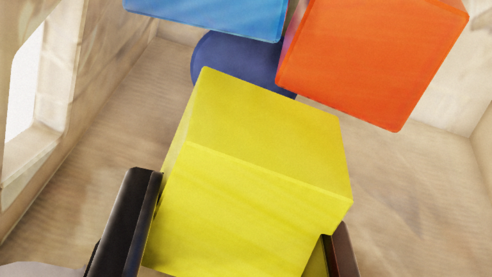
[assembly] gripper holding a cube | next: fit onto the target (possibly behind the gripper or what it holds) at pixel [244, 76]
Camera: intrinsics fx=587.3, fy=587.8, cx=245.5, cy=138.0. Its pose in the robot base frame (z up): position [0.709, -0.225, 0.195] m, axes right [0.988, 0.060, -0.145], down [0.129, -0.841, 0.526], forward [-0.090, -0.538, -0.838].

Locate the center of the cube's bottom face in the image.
[245, 146]
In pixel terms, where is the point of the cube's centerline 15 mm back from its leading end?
[241, 190]
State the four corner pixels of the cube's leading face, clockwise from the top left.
[203, 63], [339, 116], [280, 216], [158, 174]
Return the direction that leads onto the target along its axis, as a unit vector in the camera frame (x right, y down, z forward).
[0.14, -0.53, 0.84]
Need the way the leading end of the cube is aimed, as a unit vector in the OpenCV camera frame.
[0.05, -0.55, 0.83]
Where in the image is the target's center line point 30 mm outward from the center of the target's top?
[224, 137]
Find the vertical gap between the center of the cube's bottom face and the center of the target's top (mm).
31.6
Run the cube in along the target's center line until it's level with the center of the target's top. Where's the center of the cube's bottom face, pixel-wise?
[263, 79]
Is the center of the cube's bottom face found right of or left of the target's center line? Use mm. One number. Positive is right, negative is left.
4.9
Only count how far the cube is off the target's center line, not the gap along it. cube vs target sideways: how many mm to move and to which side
4.9 mm, left
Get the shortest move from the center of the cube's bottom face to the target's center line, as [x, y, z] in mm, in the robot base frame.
[-4.9, 0.4, 0.0]
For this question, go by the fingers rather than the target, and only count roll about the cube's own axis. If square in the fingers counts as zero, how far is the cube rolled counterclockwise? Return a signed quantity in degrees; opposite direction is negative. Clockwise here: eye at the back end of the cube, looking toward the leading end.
-6
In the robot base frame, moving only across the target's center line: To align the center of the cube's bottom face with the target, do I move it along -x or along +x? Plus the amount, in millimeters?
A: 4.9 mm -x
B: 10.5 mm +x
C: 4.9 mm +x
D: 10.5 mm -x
A
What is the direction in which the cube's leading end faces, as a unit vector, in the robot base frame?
[-0.10, 0.02, -0.99]
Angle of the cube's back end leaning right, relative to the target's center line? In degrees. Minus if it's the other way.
6
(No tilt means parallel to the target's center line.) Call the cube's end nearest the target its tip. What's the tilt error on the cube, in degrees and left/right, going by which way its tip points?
6° left
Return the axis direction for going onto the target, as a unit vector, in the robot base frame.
[0.00, 0.00, -1.00]
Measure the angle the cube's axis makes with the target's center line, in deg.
6
